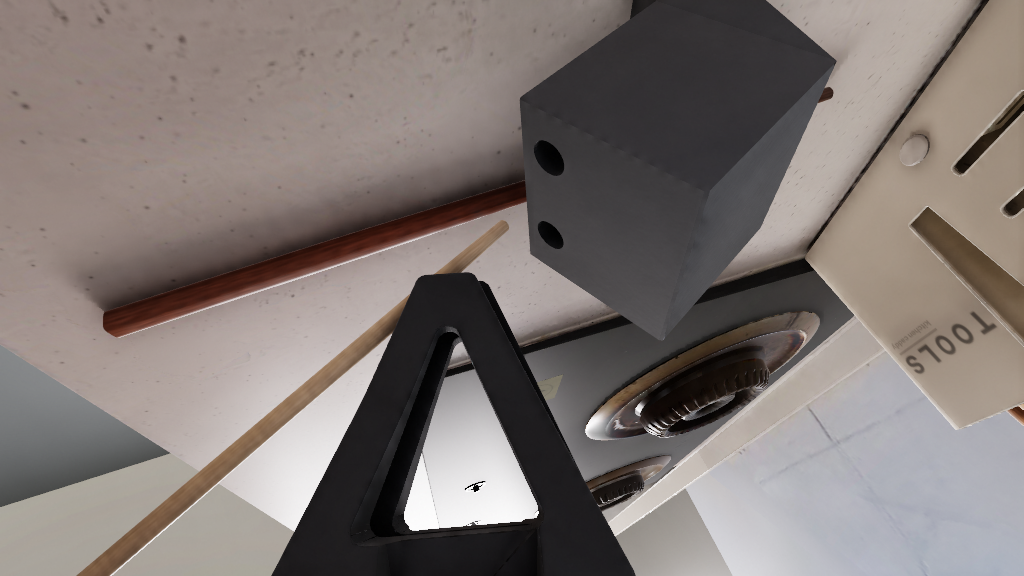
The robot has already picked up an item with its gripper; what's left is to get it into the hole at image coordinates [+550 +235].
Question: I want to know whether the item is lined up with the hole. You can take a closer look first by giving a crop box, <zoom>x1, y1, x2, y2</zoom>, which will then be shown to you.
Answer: <zoom>450, 140, 610, 300</zoom>
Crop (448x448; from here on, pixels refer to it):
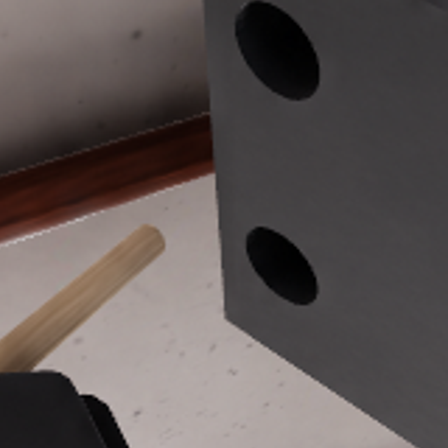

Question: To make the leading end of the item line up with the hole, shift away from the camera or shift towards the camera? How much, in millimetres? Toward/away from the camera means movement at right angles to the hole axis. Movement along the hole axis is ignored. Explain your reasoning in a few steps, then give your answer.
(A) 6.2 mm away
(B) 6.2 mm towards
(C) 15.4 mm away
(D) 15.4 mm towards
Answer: Leading end at (157, 234), hole at (281, 266)
Gap along the axis ≈ 4.6 mm
Pushed straight in, it lands at (189, 207)
Its miss has a component of 31.5 px away from the camera
Scale that way ≈ 5.09 px/mm
Offset = 31.5 / 5.09 = 6.2 mm
Final answer: B

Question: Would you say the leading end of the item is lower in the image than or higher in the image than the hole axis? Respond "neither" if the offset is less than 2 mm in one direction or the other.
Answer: Higher

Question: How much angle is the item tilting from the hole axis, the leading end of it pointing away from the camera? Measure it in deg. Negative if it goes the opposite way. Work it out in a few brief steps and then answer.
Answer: Leading end at (157, 234)
10 mm back along its center line: (81, 299)
If it were straight, that would be at (84, 295)
The difference has a component of 6.0 px away from the camera
At about 4.17 px/mm, that's 6.0 / 4.17 = 1.4 mm
Its back end leans asin(1.4 / 10) = 8° that way, so its leading end points towards the camera
Final answer: -8

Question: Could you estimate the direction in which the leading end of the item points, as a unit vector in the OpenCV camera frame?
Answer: [0.72, -0.65, 0.25]

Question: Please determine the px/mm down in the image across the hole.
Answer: 10.6

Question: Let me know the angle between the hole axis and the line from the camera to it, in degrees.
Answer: 60°
